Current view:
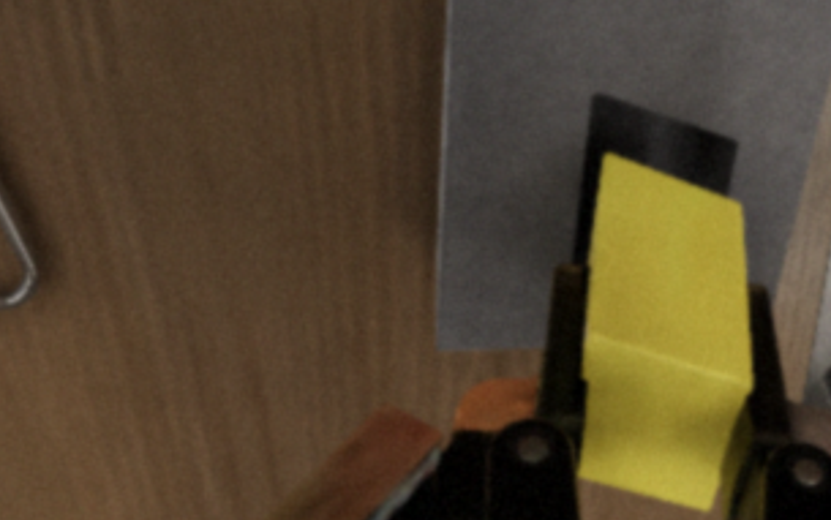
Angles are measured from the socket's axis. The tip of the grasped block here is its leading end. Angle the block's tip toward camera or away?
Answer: away
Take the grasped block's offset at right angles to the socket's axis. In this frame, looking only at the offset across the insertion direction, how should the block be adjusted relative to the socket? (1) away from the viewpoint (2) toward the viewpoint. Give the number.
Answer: 2
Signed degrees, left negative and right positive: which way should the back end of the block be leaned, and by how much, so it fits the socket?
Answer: +13°
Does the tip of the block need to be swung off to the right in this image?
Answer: No.
